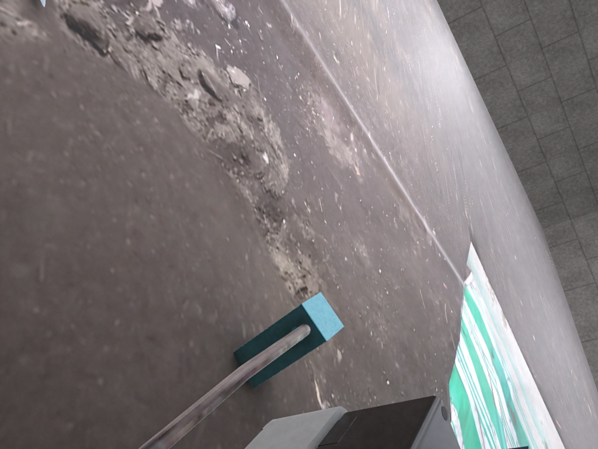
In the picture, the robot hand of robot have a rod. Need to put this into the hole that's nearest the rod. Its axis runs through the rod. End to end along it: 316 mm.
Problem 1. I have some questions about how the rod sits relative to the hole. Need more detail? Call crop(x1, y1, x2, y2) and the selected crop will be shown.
crop(250, 290, 350, 390)
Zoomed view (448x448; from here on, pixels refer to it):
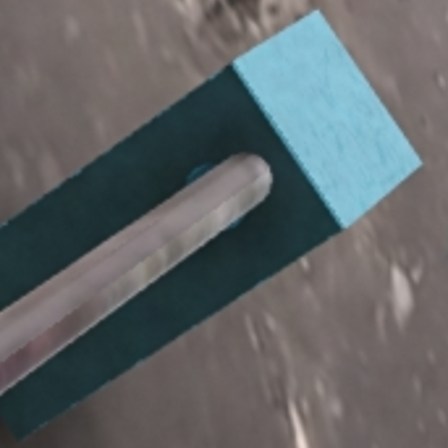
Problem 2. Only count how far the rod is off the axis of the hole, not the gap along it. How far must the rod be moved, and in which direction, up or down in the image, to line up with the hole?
4.4 mm down
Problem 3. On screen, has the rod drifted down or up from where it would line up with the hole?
Up
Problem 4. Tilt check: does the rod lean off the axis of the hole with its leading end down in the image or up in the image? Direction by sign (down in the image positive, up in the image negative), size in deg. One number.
-1
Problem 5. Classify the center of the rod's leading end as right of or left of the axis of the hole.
Right
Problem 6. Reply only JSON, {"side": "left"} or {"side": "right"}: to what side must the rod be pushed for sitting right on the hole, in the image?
{"side": "left"}
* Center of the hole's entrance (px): (215, 197)
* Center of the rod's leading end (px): (253, 173)
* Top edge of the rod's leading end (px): (253, 150)
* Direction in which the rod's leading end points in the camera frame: [0.41, -0.13, 0.90]
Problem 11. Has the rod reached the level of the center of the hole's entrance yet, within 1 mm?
Yes
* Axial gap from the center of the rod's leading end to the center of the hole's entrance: 0.0 mm
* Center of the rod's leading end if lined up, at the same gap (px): (215, 197)
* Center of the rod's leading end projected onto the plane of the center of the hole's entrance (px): (253, 173)
